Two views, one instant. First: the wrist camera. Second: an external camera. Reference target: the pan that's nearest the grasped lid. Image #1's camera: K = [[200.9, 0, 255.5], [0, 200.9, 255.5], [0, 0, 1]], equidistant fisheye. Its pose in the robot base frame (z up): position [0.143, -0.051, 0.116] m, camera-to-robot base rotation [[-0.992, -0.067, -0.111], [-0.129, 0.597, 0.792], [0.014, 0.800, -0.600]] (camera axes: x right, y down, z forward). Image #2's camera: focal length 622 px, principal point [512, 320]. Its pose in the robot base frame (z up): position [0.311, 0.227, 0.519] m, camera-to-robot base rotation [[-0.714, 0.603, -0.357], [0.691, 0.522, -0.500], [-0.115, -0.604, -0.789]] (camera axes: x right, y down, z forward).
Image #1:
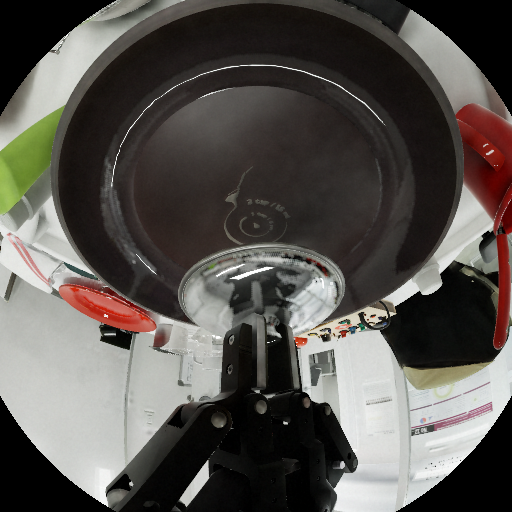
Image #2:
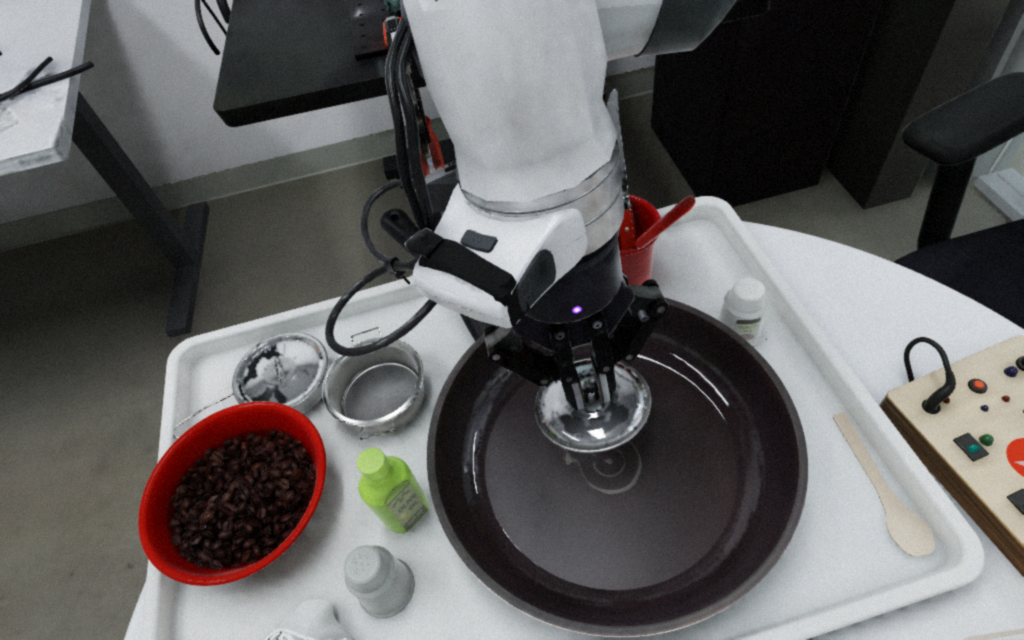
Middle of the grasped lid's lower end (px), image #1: [262, 305]
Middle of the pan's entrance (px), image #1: [260, 273]
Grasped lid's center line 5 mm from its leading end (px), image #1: [263, 312]
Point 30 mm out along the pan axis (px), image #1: [261, 312]
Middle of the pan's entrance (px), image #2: [607, 431]
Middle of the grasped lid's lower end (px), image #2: [592, 403]
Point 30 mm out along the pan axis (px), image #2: [607, 414]
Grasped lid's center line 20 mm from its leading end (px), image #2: [588, 388]
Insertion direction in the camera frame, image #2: [0.11, 0.60, 0.79]
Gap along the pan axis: 31.4 mm
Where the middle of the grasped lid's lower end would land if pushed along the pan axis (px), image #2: [592, 421]
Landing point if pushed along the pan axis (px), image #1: [261, 260]

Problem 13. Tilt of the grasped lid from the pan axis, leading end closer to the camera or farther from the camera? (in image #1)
Farther

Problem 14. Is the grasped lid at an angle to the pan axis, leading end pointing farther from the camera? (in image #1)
Yes

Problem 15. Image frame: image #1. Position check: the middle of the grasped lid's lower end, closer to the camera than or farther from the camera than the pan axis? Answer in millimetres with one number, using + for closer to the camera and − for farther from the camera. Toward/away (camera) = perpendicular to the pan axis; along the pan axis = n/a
15.6

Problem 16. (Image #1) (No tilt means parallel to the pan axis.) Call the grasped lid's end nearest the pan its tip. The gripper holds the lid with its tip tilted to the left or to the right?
The tip is tilted to the left.

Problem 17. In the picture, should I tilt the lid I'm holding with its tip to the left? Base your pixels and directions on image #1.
No

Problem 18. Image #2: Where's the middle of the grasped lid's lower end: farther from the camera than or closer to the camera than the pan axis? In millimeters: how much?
Farther, 9.2 mm

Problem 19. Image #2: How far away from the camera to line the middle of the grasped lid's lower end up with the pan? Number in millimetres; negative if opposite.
-9.2
